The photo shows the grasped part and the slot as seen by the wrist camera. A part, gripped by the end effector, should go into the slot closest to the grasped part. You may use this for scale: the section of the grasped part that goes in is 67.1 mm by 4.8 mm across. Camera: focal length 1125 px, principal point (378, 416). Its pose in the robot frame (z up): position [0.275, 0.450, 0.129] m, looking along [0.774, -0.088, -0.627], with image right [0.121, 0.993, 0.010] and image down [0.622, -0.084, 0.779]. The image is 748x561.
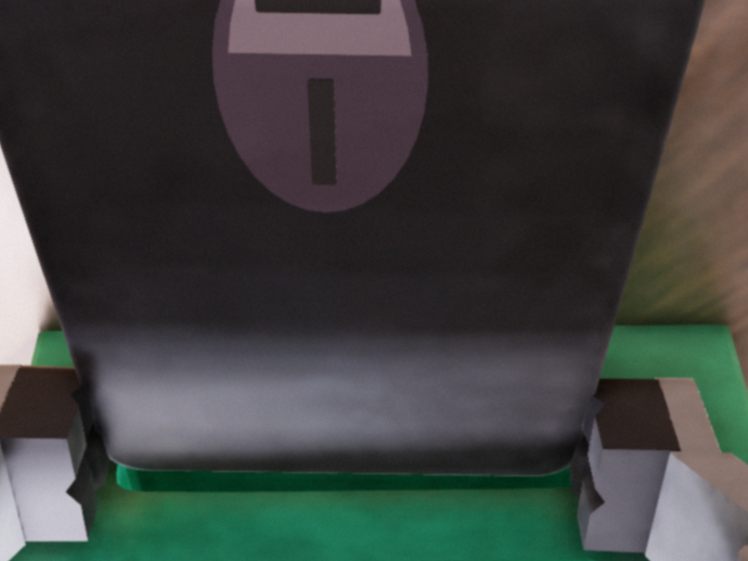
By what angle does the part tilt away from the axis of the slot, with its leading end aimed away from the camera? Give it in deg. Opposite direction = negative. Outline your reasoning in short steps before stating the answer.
If it were straight, the part would be seen about 36° from end-on
It's seen about 33° from end-on
Its rear end leans 36 - 33 = 3° nearer to the camera, so its leading end points further from the camera
Final answer: +3
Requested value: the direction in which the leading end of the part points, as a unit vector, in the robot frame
[0.99, -0.13, -0.06]
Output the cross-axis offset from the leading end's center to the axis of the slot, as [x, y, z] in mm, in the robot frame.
[0.3, 2.2, -4.2]
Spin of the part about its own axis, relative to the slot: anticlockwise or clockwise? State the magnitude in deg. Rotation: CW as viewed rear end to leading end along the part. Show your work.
Across its leading end, its midline runs from (125, 463) to (557, 469)
Matched to the slot, that would run from (124, 467) to (557, 465)
So it's rolled about 1° clockwise
Final answer: Clockwise, 1 degree
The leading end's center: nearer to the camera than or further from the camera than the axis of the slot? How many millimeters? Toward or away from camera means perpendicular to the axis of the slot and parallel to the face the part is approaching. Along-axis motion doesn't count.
Nearer, 4.1 mm
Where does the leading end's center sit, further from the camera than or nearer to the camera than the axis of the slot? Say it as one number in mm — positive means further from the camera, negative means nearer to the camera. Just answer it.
-4.1
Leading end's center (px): (341, 466)
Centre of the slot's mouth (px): (357, 463)
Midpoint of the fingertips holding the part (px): (340, 404)
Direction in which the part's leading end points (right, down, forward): [-0.01, 0.58, 0.82]
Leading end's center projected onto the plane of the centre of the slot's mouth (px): (342, 486)
